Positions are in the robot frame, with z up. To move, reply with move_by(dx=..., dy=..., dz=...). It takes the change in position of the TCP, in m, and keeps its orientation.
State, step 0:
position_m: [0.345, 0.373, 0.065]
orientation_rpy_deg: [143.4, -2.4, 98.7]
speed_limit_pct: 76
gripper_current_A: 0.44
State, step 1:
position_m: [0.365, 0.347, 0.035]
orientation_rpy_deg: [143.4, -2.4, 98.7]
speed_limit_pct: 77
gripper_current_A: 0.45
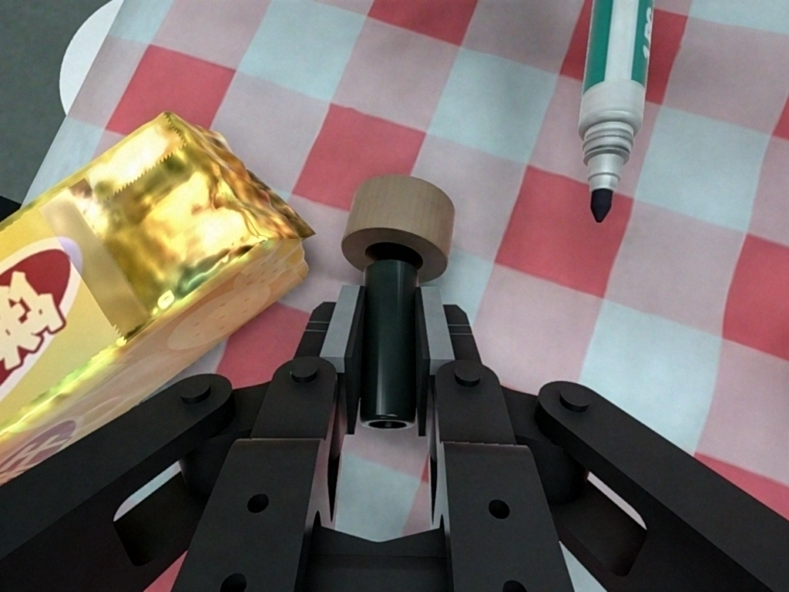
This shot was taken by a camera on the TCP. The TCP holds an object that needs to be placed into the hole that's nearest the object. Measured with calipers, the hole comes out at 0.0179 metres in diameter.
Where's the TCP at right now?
[0.365, 0.347, 0.035]

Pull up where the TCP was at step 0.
[0.345, 0.373, 0.065]

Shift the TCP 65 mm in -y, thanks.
move_by(dx=0.000, dy=-0.065, dz=0.000)
